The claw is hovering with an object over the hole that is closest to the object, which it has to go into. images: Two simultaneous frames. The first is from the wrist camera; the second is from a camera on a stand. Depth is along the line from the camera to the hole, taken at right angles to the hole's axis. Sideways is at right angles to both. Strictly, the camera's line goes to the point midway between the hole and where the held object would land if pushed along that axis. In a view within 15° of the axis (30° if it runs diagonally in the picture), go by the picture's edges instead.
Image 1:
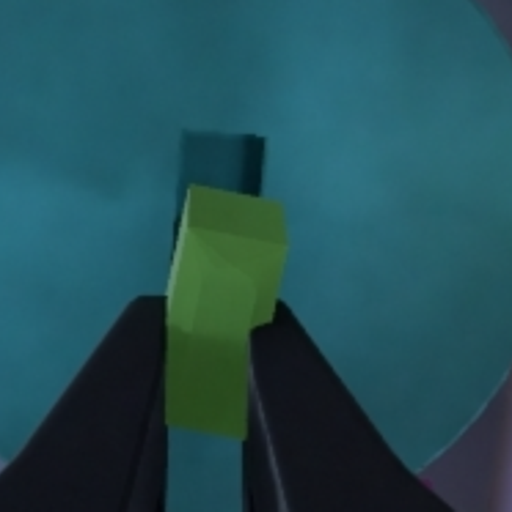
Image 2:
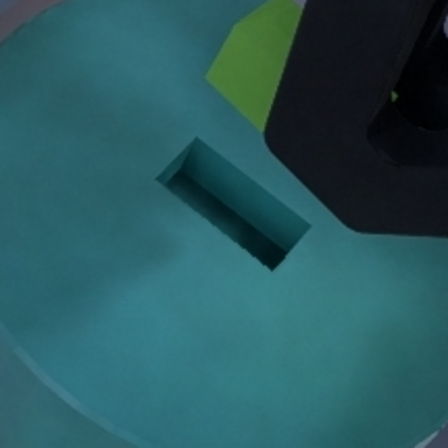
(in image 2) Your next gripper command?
Turn the object 7° counterclockwise, as seen from its tail end. Then push it straight in.
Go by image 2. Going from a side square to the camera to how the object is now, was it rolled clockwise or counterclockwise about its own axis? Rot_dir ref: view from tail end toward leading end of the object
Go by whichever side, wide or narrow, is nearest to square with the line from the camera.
clockwise
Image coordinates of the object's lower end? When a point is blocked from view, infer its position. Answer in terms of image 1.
[216, 282]
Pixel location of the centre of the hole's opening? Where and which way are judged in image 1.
[218, 216]
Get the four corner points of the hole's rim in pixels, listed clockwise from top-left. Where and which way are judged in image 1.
[181, 129], [268, 136], [254, 302], [167, 295]
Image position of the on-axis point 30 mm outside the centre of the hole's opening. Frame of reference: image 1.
[216, 349]
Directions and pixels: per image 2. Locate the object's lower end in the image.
[282, 112]
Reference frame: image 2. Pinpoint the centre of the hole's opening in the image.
[233, 202]
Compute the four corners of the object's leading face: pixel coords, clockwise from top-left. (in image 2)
[204, 77], [251, 44], [360, 146], [315, 183]
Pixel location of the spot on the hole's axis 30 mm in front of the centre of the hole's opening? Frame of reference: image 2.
[326, 44]
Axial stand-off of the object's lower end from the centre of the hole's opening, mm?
17.8 mm
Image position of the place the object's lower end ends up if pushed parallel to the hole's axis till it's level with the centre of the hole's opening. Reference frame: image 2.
[230, 201]
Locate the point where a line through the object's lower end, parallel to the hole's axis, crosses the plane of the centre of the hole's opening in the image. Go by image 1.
[217, 212]
